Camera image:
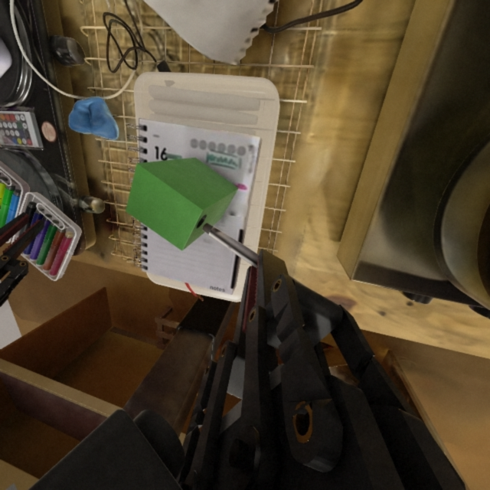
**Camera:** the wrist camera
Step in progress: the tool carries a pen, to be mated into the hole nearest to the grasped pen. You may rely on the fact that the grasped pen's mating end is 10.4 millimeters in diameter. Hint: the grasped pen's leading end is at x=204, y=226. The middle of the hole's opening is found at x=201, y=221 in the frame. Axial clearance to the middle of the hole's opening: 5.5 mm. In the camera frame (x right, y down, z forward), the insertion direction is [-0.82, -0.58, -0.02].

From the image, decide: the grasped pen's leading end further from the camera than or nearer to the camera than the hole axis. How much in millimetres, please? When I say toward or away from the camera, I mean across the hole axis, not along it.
Hard to tell from this view: somewhere between 20.0 mm nearer and 4.0 mm nearer. A closer look or another angle would help.
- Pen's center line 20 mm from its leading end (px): x=224, y=239
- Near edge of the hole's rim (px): x=200, y=220
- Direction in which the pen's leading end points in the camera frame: [-0.83, -0.55, 0.00]
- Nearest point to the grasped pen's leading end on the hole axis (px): x=206, y=225
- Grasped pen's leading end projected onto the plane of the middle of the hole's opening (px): x=199, y=222
